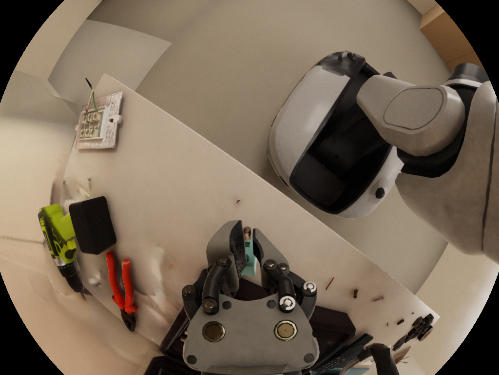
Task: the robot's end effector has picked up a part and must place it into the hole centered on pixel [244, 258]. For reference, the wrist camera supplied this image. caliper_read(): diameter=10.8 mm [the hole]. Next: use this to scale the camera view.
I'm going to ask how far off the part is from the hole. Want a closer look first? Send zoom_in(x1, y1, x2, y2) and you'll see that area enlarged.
zoom_in(190, 200, 290, 300)
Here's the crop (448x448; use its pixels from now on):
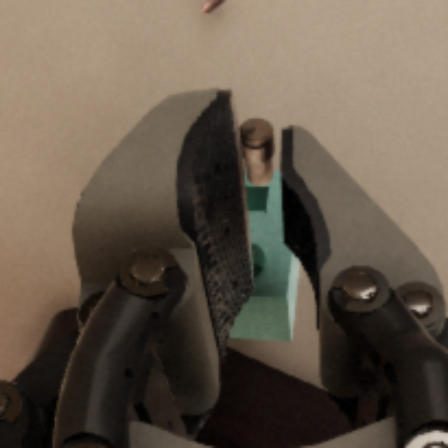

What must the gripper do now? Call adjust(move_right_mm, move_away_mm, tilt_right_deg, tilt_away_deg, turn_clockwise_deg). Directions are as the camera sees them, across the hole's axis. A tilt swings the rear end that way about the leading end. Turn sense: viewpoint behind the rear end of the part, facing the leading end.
adjust(-6.4, -7.5, -1, -2, 0)
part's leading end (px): (260, 177)
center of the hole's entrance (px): (242, 260)
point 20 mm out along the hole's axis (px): (234, 212)
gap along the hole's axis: 21.3 mm
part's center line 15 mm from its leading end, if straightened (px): (255, 133)
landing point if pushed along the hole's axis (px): (266, 230)
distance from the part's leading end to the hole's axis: 9.9 mm
